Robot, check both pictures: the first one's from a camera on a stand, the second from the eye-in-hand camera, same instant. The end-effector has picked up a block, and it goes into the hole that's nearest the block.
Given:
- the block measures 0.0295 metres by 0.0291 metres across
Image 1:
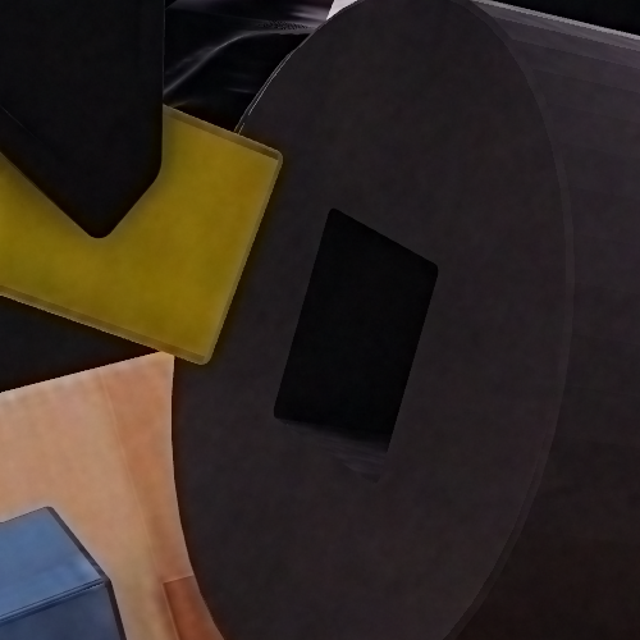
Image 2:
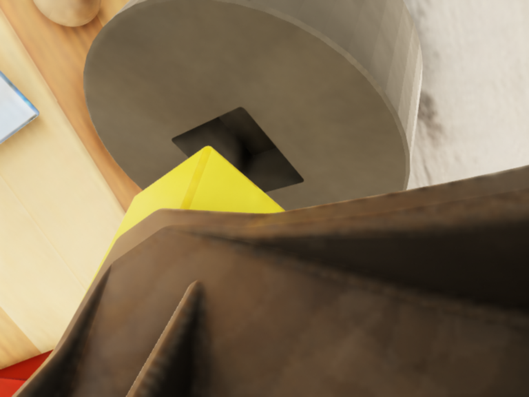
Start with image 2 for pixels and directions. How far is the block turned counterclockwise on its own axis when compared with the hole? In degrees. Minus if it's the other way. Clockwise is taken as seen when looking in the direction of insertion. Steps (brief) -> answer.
Across its leading end, its midline runs from [168, 170] to [255, 238]
Matched to the hole, that would run from [172, 168] to [250, 240]
So it's rolled about 6° counterclockwise
Answer: +6

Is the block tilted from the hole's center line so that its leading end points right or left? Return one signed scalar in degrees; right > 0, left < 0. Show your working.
Leading end at [214, 206]
10 mm back along its center line: [203, 239]
If it were straight, that would be at [198, 240]
The difference has a component of 4.2 px right
At about 4.36 px/mm, that's 4.2 / 4.36 = 1.0 mm
Its back end leans asin(1.0 / 10) = 6° that way, so its leading end points left
Answer: -6

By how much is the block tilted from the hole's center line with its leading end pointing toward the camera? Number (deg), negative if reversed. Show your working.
Leading end at [214, 206]
10 mm back along its center line: [203, 239]
If it were straight, that would be at [198, 240]
The difference has a component of 2.6 px toward the camera
At about 1.99 px/mm, that's 2.6 / 1.99 = 1.3 mm
Its back end leans asin(1.3 / 10) = 7° that way, so its leading end points away from the camera
Answer: -7

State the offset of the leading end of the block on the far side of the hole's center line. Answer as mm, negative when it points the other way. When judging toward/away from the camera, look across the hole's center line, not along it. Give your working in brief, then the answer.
Image 2: leading end at [214, 206], hole at [236, 160]
Image 1: leading end at [194, 241], hole at [353, 343]
Let g be the gap along the axis, d the offset away from image 2's camera, and s the offset to the right in image 2
s ≈ 0.0 mm
In image 2 it looks 12.7 mm out along the axis: 0.78 g + 0.63 d = 12.7
In image 1 it looks -9.9 mm across the axis (down is positive): 0.94 d - 0.34 s = -9.9
Solving: g = 24.8 mm, d = -10.5 mm
Answer: -10.5
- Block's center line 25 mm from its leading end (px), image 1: [36, 182]
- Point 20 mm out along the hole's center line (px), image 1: [226, 322]
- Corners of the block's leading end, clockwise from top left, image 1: [178, 121], [289, 154], [210, 368], [103, 325]
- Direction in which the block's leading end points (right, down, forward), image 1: [0.72, 0.27, 0.63]
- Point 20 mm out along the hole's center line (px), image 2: [212, 211]
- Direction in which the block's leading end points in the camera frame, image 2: [0.16, -0.73, 0.67]
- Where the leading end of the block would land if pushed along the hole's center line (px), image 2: [246, 138]
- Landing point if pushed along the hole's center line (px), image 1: [351, 269]
